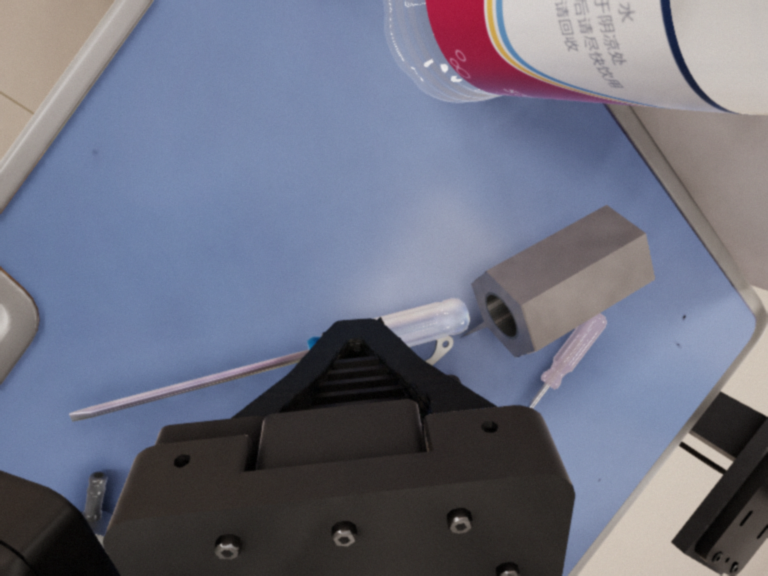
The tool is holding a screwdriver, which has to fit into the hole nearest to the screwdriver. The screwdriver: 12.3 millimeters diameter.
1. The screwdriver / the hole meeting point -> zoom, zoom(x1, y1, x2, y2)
zoom(360, 220, 560, 420)
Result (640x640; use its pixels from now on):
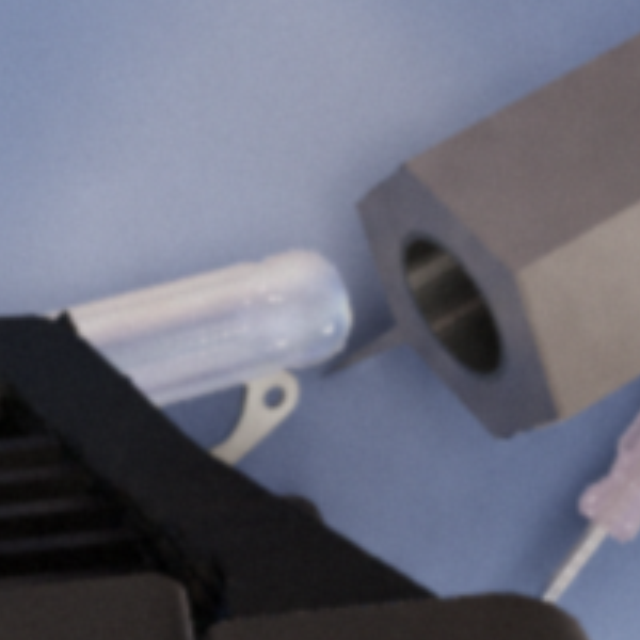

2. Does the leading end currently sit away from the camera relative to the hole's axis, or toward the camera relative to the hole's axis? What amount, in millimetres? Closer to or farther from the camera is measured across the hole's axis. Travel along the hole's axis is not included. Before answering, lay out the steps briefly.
Leading end at (340, 297), hole at (451, 307)
Gap along the axis ≈ 12.8 mm
Pushed straight in, it lands at (435, 243)
Its miss has a component of 19.0 px toward the camera
Scale that way ≈ 3.58 px/mm
Offset = 19.0 / 3.58 = 5.3 mm
Final answer: toward, 5.3 mm

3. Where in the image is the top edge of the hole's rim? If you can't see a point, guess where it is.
(412, 241)

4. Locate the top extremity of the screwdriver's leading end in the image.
(326, 253)

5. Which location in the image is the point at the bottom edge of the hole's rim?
(491, 373)

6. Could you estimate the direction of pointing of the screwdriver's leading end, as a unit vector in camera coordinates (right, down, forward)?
[0.95, -0.23, 0.22]

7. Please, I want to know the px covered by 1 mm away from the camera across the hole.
3.5

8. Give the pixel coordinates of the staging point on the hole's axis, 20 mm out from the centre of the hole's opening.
(304, 391)

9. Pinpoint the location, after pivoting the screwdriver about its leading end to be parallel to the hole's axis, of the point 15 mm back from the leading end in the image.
(224, 362)
